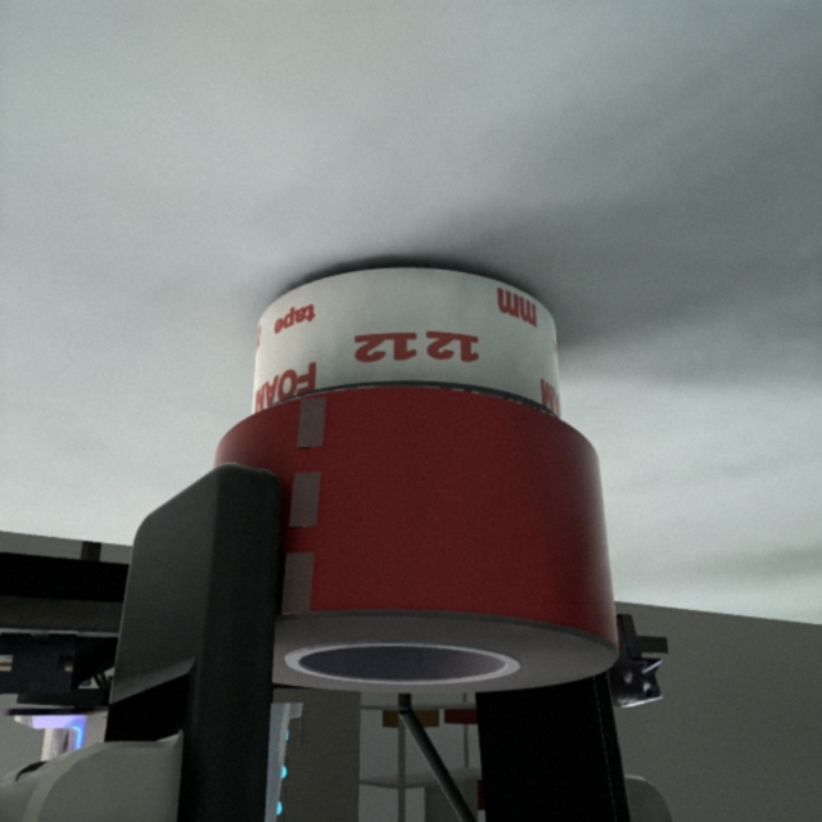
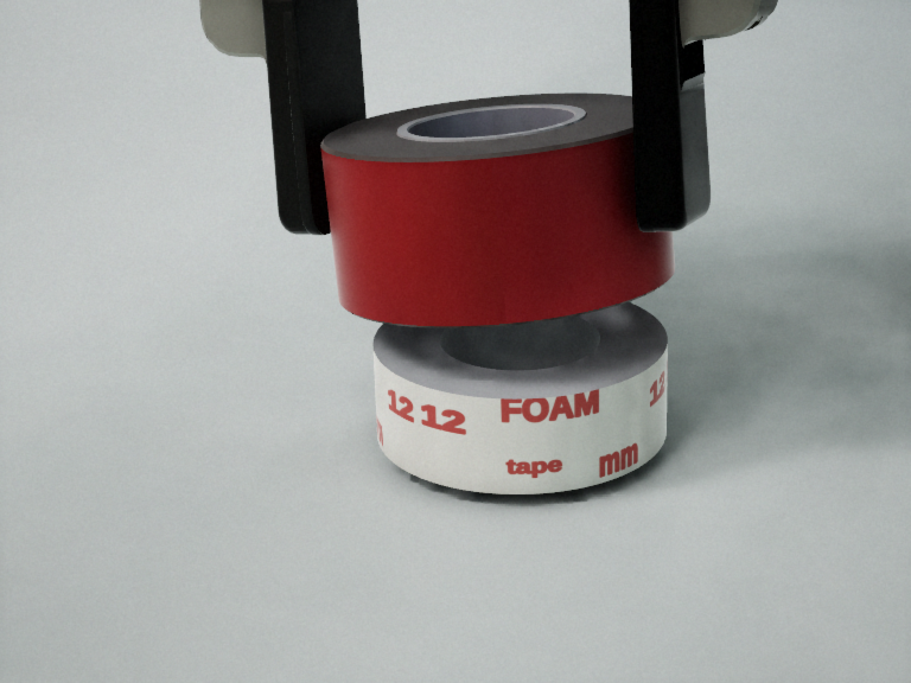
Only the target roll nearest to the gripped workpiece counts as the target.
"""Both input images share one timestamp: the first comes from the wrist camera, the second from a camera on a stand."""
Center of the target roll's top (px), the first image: [406, 436]
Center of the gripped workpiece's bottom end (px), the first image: [406, 475]
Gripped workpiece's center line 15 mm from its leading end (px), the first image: [403, 581]
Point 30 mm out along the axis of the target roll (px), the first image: [407, 645]
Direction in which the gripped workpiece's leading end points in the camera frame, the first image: [0.02, -0.89, 0.46]
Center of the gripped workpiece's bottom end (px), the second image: [505, 282]
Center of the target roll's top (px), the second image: [520, 338]
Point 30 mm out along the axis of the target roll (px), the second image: [516, 154]
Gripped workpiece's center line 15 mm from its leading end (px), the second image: [496, 188]
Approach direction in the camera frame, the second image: [0.03, 0.92, 0.39]
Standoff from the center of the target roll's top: 7.4 mm
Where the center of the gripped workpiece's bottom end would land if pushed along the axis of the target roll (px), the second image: [506, 326]
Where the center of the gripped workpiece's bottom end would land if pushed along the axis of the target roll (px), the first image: [406, 425]
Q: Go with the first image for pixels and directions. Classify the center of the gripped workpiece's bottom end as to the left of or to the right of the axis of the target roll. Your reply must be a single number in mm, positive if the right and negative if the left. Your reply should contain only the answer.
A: -0.1
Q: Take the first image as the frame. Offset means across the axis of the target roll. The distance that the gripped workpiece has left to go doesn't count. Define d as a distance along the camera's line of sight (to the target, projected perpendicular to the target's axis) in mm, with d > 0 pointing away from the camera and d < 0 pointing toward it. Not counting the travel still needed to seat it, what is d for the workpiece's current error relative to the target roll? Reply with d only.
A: -5.4
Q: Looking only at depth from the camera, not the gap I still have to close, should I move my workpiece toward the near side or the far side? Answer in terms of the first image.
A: Toward the far side.
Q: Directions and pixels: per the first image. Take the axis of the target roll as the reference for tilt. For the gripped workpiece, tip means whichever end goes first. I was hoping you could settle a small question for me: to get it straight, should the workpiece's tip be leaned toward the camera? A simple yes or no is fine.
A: Yes
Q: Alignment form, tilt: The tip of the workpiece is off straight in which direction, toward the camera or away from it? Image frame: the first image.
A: The tip is off straight by 8.4° away from the camera.
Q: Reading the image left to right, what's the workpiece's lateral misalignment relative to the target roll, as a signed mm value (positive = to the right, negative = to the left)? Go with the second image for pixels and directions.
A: -2.2 mm
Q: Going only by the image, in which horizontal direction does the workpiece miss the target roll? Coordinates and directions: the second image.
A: Leftward
